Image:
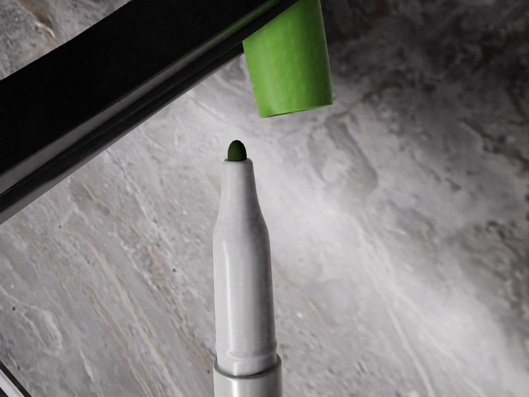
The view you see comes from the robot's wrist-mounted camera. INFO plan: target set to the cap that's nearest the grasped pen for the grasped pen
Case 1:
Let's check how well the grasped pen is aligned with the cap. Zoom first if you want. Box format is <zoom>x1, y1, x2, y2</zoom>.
<zoom>110, 70, 420, 380</zoom>
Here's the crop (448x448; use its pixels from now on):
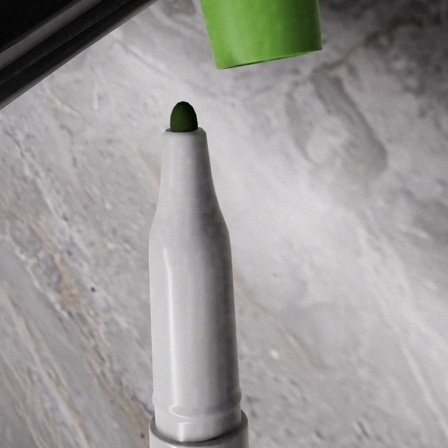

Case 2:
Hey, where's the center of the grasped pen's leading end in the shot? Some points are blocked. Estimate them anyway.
(182, 101)

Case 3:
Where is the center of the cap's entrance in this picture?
(269, 60)

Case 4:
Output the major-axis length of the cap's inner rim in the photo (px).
95

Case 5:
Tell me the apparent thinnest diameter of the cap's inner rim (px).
2

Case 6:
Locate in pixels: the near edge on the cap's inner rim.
(271, 58)

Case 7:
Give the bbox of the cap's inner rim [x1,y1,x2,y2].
[223, 51, 316, 68]

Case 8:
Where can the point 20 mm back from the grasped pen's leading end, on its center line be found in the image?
(192, 305)

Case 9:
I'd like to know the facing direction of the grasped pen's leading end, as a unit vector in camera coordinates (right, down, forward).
[-0.04, -0.97, -0.22]

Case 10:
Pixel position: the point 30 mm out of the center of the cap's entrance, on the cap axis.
(319, 344)

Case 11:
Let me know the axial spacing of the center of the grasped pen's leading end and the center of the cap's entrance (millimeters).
2.4

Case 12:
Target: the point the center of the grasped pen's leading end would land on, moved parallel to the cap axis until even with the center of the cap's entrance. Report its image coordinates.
(177, 75)

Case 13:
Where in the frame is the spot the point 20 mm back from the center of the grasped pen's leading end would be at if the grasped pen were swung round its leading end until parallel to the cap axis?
(221, 309)

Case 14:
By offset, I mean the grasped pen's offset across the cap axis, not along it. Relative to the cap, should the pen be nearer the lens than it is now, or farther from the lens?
Farther

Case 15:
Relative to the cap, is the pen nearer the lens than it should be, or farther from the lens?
Nearer

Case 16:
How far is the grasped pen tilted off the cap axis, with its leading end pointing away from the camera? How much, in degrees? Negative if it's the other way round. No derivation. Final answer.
-7

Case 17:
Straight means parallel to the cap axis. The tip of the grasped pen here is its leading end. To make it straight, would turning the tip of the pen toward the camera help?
No

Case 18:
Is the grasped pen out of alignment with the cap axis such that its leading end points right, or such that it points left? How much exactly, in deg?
8 deg right
